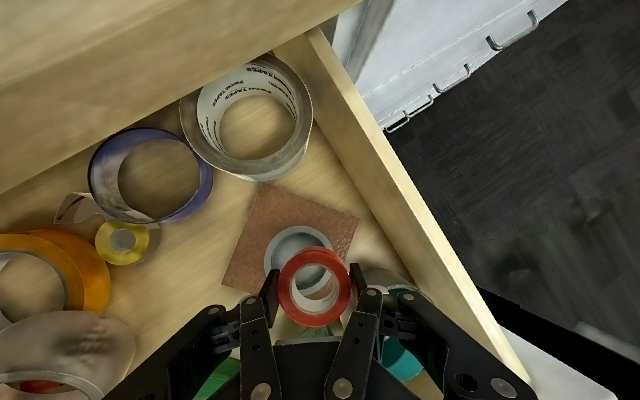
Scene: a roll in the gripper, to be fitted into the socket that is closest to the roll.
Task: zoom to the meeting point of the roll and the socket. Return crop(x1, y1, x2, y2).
crop(230, 210, 380, 360)
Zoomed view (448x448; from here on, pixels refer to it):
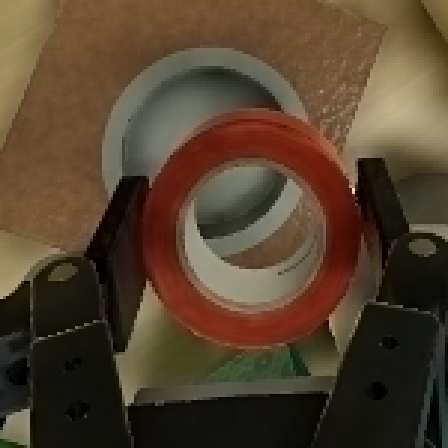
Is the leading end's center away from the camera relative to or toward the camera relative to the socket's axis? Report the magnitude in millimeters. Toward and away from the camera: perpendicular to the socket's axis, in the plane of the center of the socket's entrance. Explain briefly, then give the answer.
Leading end at (254, 207), socket at (208, 152)
Gap along the axis ≈ 31.4 mm
Pushed straight in, it lands at (245, 172)
Its miss has a component of 26.4 px away from the camera
Scale that way ≈ 3.13 px/mm
Offset = 26.4 / 3.13 = 8.4 mm
Final answer: Away, 8.4 mm
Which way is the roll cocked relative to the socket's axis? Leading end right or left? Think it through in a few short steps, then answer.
Leading end at (254, 207)
10 mm back along its center line: (252, 220)
If it were straight, that would be at (257, 221)
The difference has a component of 4.9 px left
At about 3.96 px/mm, that's 4.9 / 3.96 = 1.2 mm
Its back end leans asin(1.2 / 10) = 7° that way, so its leading end points right
Final answer: Right
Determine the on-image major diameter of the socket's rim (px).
175 px
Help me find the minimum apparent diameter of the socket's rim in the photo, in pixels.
168 px
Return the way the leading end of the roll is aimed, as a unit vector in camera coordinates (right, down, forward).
[0.02, 0.05, 1.00]
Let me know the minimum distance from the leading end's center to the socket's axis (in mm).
13.6 mm
